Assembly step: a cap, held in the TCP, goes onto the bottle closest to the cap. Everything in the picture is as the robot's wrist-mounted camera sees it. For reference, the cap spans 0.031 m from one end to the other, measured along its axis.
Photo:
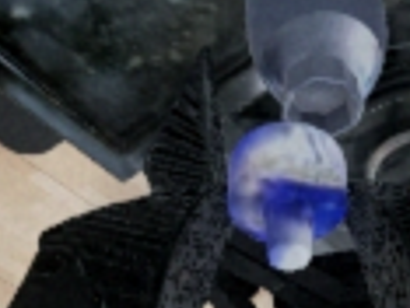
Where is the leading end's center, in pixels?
[287, 166]
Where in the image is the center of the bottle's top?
[322, 109]
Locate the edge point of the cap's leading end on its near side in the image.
[282, 120]
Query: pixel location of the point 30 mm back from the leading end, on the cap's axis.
[289, 253]
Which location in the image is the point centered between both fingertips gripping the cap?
[287, 177]
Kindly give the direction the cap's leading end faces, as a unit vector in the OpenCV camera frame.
[-0.04, -0.61, 0.79]
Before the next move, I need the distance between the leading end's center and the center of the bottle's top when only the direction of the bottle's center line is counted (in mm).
30.1 mm
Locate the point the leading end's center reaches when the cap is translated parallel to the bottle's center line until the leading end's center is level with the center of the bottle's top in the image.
[284, 99]
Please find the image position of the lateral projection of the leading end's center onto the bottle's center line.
[330, 176]
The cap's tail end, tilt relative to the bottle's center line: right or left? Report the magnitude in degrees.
Left, 1°
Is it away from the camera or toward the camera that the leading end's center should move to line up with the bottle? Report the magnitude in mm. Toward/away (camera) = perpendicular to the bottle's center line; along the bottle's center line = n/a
Away, 5.1 mm
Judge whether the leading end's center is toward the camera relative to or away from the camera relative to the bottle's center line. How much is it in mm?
Toward, 5.1 mm
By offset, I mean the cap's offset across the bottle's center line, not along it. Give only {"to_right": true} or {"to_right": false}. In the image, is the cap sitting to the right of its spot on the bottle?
{"to_right": false}
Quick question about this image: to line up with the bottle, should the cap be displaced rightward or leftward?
It should be displaced rightward.
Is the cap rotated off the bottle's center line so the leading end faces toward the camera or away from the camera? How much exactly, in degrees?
Away, 1°
